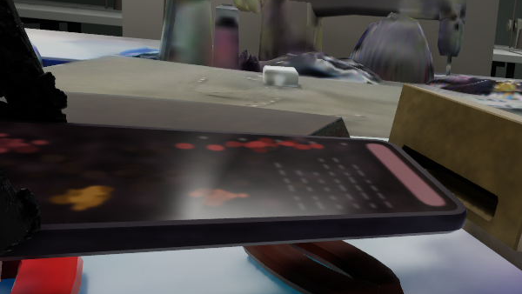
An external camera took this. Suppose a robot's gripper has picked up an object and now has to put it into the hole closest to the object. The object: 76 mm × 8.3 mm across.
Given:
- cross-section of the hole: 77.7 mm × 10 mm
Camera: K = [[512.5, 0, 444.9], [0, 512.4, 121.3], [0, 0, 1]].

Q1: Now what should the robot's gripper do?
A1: Swing the object's tail end 7 degrees up in the image, pivoting on its leading end. Twist it 7 degrees counterclockwise, as seen from its tail end. Shift the object 2 mm up in the image and 3 mm toward the camera. Then slide it straight in.

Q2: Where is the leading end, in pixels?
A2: (427, 180)

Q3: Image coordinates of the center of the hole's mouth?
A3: (441, 177)

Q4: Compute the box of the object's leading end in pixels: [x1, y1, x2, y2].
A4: [395, 146, 469, 222]

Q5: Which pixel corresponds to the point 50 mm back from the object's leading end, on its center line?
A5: (312, 179)

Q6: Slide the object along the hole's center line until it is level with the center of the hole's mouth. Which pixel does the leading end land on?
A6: (436, 181)

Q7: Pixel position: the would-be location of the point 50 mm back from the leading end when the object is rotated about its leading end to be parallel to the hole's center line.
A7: (314, 164)
